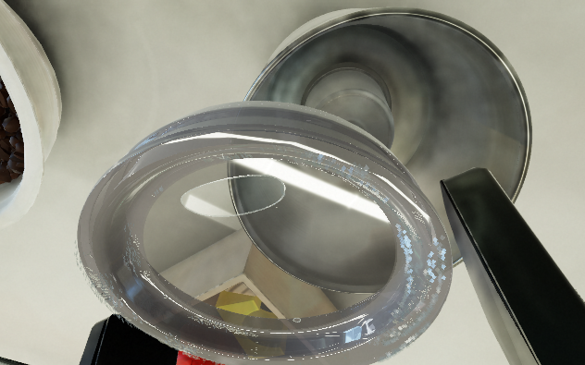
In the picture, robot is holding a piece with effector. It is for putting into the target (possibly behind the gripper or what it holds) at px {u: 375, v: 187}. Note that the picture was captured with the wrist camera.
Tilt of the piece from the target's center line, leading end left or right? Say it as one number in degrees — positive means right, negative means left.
0.1
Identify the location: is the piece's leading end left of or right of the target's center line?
Left
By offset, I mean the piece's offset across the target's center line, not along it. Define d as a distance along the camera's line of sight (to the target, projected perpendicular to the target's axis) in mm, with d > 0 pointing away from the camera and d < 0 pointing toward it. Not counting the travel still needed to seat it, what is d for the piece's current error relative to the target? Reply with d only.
9.7
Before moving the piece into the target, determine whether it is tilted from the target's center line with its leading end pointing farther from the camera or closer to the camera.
Closer
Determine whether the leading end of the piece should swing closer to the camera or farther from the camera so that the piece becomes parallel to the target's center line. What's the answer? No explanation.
Farther
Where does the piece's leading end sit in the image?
(275, 245)
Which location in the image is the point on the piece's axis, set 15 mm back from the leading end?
(269, 294)
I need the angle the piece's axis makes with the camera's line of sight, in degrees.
46.0 degrees
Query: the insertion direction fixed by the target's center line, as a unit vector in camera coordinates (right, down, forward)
[0.00, -0.52, 0.85]
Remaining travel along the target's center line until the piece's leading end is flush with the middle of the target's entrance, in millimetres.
10.5 mm
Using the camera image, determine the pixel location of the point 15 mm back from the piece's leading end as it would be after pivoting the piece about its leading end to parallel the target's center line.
(267, 286)
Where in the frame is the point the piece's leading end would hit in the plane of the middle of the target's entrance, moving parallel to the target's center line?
(279, 224)
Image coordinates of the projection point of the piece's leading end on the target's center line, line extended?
(382, 206)
